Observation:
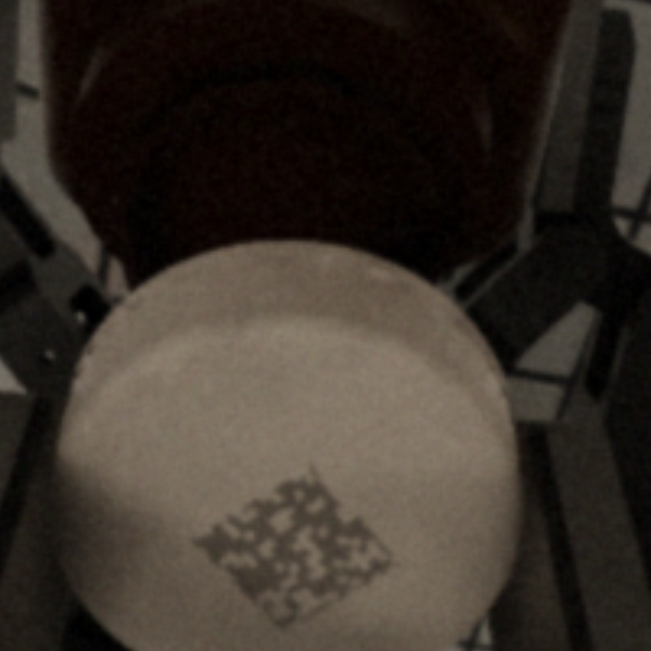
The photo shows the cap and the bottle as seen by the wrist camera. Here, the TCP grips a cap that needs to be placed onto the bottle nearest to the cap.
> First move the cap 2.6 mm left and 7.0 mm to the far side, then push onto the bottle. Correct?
Not yet. That move goes the wrong way. Swing the cap's tail end 4° to the far side, pivoting on its leading end. Shift the cap 2.6 mm left and 7.0 mm to the near side. Then guide it straight on.
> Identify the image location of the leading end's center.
[291, 443]
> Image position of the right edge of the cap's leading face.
[510, 461]
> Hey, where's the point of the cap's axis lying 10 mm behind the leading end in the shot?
[288, 511]
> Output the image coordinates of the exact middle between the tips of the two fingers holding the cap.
[286, 534]
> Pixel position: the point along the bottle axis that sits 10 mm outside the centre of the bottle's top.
[275, 293]
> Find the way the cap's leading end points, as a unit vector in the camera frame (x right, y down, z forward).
[-0.02, -0.55, 0.83]
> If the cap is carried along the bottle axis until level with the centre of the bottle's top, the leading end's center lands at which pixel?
[302, 304]
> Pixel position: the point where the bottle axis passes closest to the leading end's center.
[266, 374]
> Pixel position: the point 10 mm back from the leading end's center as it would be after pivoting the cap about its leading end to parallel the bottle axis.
[286, 517]
